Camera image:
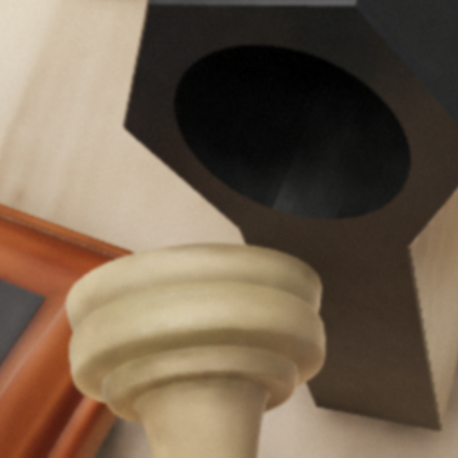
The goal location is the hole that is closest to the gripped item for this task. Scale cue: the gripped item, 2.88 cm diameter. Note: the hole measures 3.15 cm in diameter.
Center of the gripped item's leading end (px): (195, 297)
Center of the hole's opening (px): (289, 140)
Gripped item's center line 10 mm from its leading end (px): (201, 382)
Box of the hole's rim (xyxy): [174, 45, 410, 219]
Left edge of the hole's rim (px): (175, 91)
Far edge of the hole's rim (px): (260, 204)
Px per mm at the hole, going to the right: 7.8
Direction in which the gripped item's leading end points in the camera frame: [-0.11, -0.86, 0.49]
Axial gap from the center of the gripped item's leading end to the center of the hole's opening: 24 mm
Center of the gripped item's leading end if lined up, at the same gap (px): (223, 296)
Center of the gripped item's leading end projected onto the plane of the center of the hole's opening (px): (263, 144)

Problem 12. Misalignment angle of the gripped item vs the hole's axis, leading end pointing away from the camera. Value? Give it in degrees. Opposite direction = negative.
-1

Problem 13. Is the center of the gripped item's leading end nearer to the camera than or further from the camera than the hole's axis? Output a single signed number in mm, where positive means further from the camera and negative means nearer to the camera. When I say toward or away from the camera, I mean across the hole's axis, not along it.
3

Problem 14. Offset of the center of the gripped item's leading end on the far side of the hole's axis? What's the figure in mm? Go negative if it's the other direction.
3
